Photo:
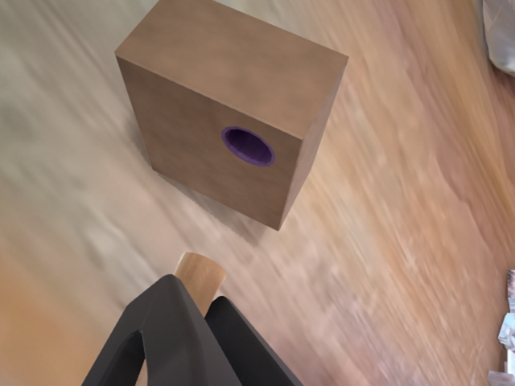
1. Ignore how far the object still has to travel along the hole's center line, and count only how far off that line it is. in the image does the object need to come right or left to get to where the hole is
left
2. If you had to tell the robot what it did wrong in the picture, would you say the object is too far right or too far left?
I'd say it's too far right.
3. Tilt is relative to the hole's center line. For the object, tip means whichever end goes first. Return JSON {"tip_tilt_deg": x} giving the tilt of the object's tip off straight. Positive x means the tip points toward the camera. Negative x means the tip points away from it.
{"tip_tilt_deg": -5}
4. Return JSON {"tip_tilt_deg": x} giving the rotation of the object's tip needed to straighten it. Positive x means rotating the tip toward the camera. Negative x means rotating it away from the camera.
{"tip_tilt_deg": 5}
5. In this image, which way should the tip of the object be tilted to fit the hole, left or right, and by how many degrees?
Right, 3 degrees
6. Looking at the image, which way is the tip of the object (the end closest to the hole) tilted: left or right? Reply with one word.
left
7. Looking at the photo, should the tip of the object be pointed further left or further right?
It should be pointed further right.
